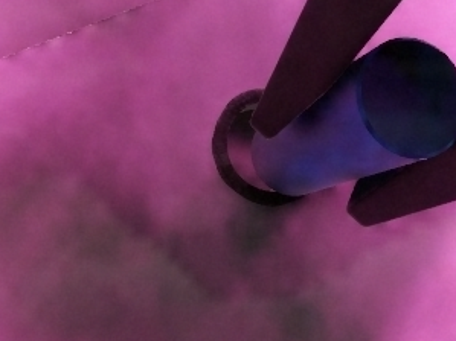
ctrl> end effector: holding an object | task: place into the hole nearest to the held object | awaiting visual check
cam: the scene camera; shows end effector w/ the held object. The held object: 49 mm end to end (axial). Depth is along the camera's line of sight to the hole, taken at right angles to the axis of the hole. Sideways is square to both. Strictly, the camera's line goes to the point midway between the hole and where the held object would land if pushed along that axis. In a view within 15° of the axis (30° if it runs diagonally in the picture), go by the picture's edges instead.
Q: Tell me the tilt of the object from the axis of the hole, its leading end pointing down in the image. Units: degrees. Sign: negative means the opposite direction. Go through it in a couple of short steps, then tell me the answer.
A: Leading end at [293, 152]
30 mm back along its center line: [356, 123]
If it were straight, that would be at [360, 121]
The difference has a component of 0.4 px down in the image
At about 6.63 px/mm, that's 0.4 / 6.63 = 0.1 mm
Its back end leans asin(0.1 / 30) = 0° that way
Final answer: 0

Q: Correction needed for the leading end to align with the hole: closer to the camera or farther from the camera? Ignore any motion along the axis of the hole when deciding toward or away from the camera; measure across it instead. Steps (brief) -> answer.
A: Leading end at [293, 152], hole at [273, 145]
Gap along the axis ≈ 1.9 mm
Pushed straight in, it lands at [289, 154]
Its miss has a component of 10.4 px farther from the camera
Scale that way ≈ 5.13 px/mm
Offset = 10.4 / 5.13 = 2.0 mm
Final answer: closer

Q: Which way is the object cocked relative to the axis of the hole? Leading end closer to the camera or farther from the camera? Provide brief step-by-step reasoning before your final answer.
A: If it were straight, the object would be seen about 22° from end-on
It's seen about 20° from end-on
Its back end leans 22 - 20 = 2° closer to the camera, so its leading end points farther from the camera
Final answer: farther
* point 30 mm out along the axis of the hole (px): [336, 112]
